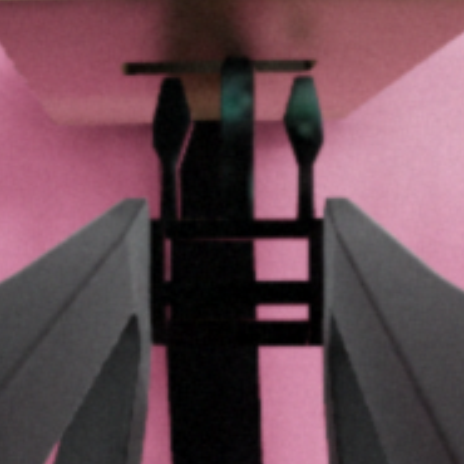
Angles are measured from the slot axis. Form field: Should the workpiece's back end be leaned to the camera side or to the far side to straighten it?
The back end should be leaned 3° to the far side.
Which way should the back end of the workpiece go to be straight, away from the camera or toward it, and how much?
Away from the camera, 3 degrees.
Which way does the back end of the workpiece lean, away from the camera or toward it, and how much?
Toward the camera, 3 degrees.
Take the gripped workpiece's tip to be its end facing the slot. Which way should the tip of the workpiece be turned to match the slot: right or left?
Left
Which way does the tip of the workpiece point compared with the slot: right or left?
Right
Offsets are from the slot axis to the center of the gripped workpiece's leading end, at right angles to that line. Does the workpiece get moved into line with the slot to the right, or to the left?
left
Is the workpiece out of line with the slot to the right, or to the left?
right
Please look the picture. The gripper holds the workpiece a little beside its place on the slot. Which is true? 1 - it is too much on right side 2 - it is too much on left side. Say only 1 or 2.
1
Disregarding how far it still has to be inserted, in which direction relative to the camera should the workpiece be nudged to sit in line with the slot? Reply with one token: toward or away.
away
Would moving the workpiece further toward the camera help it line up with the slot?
No
